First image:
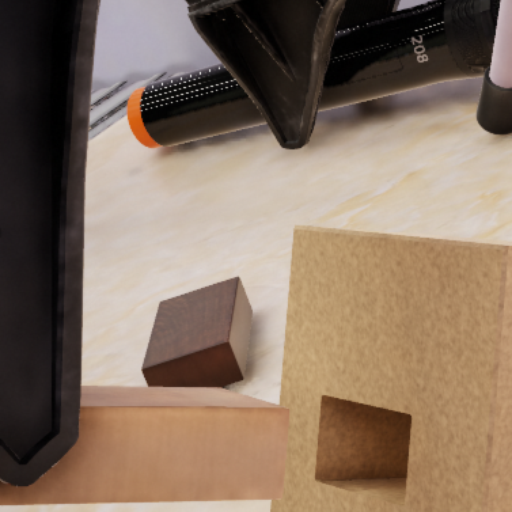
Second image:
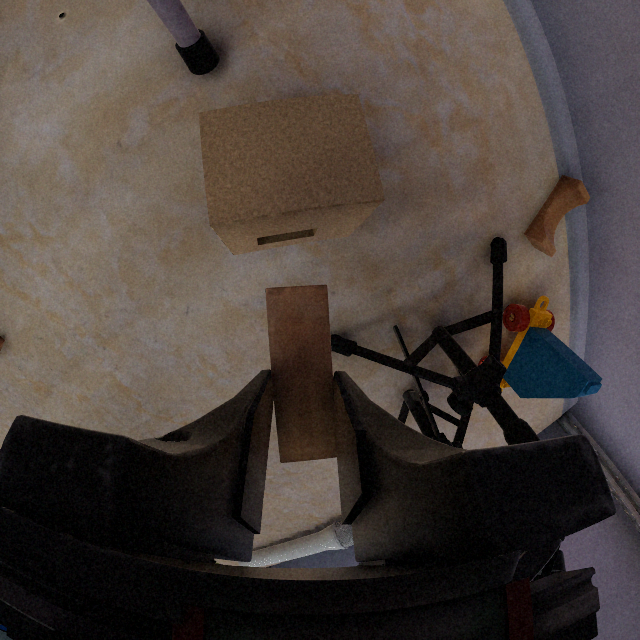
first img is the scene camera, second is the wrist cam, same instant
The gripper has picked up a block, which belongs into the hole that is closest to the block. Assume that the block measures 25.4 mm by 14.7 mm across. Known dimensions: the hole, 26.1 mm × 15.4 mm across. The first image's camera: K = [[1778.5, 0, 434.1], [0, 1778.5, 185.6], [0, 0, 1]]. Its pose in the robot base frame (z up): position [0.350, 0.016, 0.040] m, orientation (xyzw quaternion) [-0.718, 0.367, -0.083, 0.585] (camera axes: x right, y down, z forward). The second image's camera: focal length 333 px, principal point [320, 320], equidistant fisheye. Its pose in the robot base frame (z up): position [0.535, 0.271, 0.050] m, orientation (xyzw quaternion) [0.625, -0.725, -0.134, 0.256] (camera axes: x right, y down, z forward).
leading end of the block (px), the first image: [252, 441]
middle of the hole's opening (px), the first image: [361, 448]
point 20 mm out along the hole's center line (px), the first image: [264, 450]
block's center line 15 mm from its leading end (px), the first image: [168, 441]
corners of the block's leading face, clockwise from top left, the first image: [222, 387], [291, 407], [284, 500], [215, 473]
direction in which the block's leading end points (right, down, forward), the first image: [0.84, 0.07, 0.53]
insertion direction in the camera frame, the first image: [0.78, 0.07, 0.63]
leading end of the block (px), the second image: [295, 287]
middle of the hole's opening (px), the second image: [286, 236]
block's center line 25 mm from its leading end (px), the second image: [299, 345]
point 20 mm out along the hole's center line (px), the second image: [294, 281]
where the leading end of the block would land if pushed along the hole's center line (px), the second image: [286, 236]
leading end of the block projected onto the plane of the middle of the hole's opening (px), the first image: [362, 439]
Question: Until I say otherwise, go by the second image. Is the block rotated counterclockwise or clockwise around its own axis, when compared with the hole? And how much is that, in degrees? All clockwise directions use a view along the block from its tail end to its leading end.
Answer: 0°
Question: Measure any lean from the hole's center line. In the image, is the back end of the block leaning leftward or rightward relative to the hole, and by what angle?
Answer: Leftward, 7°
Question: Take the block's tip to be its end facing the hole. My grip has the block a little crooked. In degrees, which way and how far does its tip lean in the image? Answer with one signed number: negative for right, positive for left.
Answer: -7°
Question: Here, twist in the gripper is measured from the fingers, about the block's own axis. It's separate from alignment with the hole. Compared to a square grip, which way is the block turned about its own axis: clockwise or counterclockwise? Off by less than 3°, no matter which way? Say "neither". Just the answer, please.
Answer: clockwise
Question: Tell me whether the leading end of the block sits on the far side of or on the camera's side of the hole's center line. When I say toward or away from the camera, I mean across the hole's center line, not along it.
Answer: camera's side
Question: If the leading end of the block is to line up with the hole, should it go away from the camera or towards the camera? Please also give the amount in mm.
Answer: 2 mm away
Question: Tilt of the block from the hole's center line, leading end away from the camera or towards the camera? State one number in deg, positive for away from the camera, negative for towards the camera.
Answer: 0
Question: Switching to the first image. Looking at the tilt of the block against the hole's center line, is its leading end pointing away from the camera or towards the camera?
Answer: towards
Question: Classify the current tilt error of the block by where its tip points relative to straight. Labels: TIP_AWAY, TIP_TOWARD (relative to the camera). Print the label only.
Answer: TIP_TOWARD
